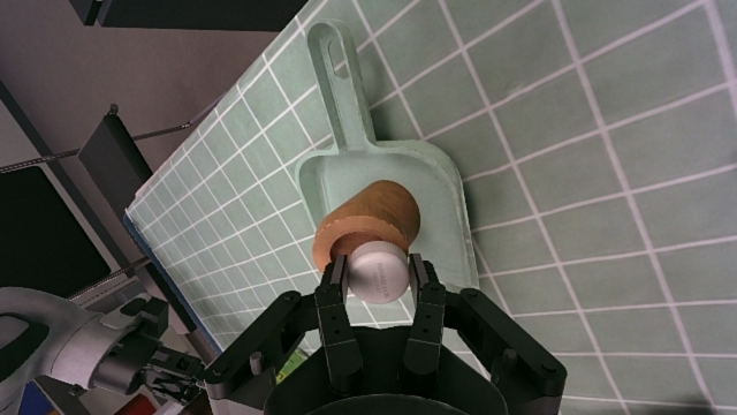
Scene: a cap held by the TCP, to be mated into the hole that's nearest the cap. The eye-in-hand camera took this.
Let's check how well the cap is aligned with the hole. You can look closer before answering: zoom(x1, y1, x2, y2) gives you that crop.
zoom(290, 180, 460, 350)
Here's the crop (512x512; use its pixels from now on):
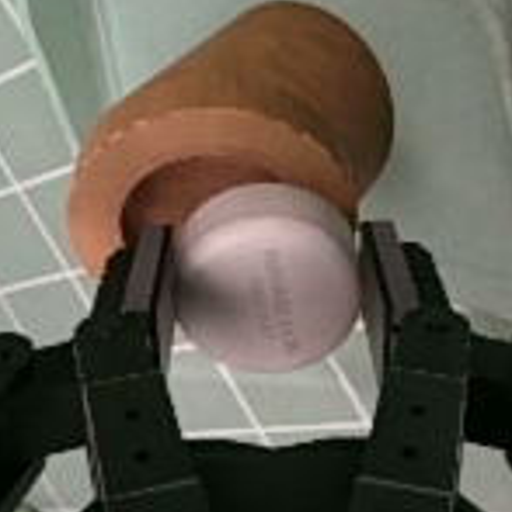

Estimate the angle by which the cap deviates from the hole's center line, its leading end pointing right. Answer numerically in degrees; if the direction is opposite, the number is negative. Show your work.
Leading end at (266, 259)
10 mm back along its center line: (267, 286)
If it were straight, that would be at (267, 291)
The difference has a component of 0.3 px left
At about 4.58 px/mm, that's 0.3 / 4.58 = 0.1 mm
Its tail end leans asin(0.1 / 10) = 1° that way, so its leading end points right
Answer: 1

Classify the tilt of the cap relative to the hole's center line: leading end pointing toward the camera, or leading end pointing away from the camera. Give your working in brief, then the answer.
If it were straight, the cap would be seen about 44° from end-on
It's seen about 36° from end-on
Its tail end leans 44 - 36 = 8° toward the camera, so its leading end points away from the camera
Answer: Away

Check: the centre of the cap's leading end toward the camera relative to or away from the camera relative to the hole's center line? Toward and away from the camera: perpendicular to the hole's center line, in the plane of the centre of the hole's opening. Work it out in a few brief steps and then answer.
Leading end at (266, 259), hole at (212, 228)
Gap along the axis ≈ 6.2 mm
Pushed straight in, it lands at (265, 241)
Its miss has a component of 13.3 px away from the camera
Scale that way ≈ 3.2 px/mm
Offset = 13.3 / 3.2 = 4.2 mm
Answer: Away

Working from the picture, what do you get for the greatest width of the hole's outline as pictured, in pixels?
185 px

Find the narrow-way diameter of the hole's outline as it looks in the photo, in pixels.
138 px

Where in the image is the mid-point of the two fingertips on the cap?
(268, 271)

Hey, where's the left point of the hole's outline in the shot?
(119, 228)

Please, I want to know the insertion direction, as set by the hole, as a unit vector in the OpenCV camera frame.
[0.00, -0.55, 0.84]
